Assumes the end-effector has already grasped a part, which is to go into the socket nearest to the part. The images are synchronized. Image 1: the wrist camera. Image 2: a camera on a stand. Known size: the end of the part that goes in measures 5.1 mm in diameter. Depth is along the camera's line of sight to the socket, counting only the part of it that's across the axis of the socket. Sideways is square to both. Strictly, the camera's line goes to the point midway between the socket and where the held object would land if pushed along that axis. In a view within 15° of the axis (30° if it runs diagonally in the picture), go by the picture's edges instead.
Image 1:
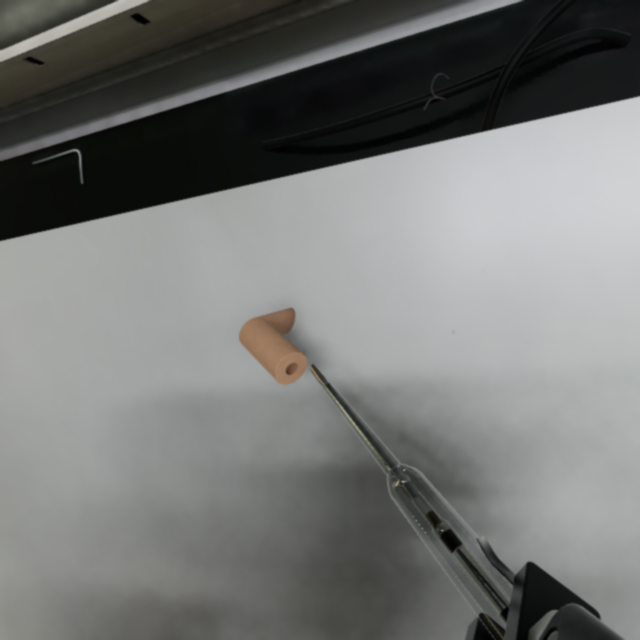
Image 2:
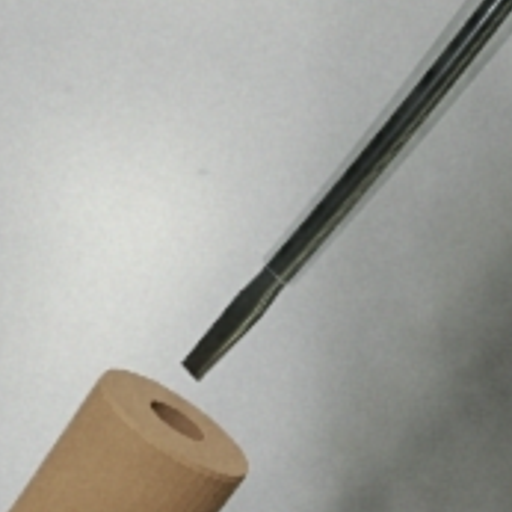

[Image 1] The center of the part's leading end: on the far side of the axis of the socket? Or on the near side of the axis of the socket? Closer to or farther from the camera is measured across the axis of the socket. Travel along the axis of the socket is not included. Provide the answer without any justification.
far side

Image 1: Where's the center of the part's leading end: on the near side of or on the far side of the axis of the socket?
far side

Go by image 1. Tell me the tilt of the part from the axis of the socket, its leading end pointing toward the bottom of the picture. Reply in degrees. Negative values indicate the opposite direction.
-7

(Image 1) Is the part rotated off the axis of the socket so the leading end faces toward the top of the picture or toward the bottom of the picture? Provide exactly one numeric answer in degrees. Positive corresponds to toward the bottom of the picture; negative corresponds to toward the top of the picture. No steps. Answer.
-7

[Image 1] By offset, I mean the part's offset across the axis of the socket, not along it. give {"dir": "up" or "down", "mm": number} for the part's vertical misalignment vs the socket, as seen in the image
{"dir": "up", "mm": 6.8}

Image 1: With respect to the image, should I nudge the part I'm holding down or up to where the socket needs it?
down
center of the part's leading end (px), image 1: (311, 366)
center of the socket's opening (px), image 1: (291, 368)
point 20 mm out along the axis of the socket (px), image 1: (317, 394)
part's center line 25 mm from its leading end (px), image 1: (341, 404)
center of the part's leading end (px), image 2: (189, 372)
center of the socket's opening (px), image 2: (177, 420)
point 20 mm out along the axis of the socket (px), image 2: (298, 242)
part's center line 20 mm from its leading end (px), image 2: (318, 224)
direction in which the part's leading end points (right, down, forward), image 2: [-0.61, 0.75, 0.24]
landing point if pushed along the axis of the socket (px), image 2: (176, 391)
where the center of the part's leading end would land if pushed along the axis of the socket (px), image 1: (308, 363)

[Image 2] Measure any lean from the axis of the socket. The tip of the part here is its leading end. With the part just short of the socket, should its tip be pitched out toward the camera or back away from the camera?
Out toward the camera
